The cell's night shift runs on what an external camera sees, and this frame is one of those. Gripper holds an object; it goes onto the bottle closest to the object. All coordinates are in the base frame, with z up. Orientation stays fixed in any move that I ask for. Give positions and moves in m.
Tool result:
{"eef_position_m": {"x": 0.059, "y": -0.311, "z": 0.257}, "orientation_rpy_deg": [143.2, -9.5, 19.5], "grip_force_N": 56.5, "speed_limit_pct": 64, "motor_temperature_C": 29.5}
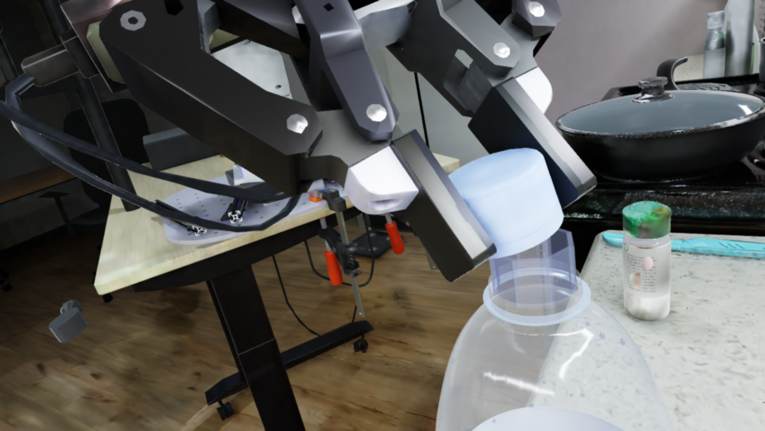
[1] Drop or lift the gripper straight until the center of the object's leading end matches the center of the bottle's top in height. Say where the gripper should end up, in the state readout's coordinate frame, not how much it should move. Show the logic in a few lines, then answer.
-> Now at {"x": 0.059, "y": -0.311, "z": 0.257}
Move by {"x": 0.000, "y": 0.000, "z": -0.006}
x: 0.059 + 0.000 = 0.059
y: -0.311 + 0.000 = -0.311
z: 0.257 - 0.006 = 0.251
Final answer: {"x": 0.059, "y": -0.311, "z": 0.251}
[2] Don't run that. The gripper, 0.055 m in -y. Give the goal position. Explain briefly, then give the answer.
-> Now at {"x": 0.059, "y": -0.311, "z": 0.257}
Move by {"x": 0.000, "y": -0.055, "z": 0.000}
x: 0.059 + 0.000 = 0.059
y: -0.311 - 0.055 = -0.366
z: 0.257 + 0.000 = 0.257
Final answer: {"x": 0.059, "y": -0.366, "z": 0.257}
